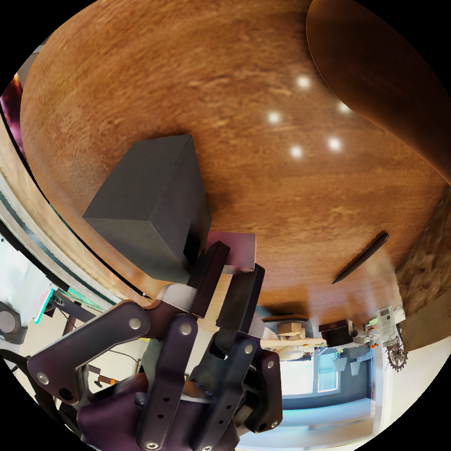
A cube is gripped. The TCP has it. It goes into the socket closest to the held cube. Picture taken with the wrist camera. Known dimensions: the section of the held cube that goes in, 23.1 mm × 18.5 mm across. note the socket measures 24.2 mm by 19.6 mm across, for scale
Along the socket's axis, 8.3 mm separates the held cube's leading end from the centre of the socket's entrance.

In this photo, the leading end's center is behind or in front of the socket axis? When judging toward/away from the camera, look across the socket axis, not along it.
Behind
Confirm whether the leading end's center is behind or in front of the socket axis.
Behind
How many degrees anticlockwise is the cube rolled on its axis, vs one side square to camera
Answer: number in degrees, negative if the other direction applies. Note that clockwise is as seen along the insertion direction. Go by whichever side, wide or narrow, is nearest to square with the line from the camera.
-18.6
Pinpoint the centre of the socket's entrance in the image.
[193, 246]
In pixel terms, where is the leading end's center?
[210, 253]
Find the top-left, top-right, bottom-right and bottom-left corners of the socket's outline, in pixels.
[191, 219], [200, 241], [194, 270], [183, 252]
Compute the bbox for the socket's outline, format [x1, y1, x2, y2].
[183, 219, 200, 270]
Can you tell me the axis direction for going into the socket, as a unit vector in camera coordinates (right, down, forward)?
[-0.99, -0.05, 0.14]
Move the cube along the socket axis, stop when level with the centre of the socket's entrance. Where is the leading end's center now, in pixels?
[196, 252]
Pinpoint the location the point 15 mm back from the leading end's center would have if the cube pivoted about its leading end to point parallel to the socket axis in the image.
[235, 255]
